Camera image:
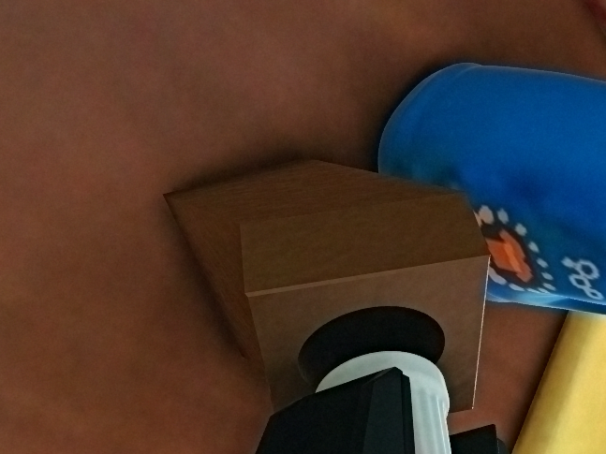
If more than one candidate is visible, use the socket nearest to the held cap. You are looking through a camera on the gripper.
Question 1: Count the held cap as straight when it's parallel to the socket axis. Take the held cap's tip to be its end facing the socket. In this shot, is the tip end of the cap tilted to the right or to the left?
It's tilted to the right.
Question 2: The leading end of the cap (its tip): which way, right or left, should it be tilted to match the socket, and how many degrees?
Left, 2°
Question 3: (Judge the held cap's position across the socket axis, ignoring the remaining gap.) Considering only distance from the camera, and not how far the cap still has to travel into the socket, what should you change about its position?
Move it closer to the camera
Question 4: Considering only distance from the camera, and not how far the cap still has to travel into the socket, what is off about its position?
It is too far from the camera
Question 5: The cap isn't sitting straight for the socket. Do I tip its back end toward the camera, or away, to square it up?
Away
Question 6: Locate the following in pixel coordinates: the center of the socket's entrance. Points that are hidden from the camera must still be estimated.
[372, 354]
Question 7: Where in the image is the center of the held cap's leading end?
[379, 392]
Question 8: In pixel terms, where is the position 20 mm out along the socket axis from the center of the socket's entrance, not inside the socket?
[392, 446]
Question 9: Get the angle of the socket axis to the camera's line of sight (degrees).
55°
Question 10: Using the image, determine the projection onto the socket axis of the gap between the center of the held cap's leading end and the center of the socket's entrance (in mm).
4.6 mm
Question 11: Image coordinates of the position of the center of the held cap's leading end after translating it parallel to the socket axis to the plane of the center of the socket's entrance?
[375, 372]
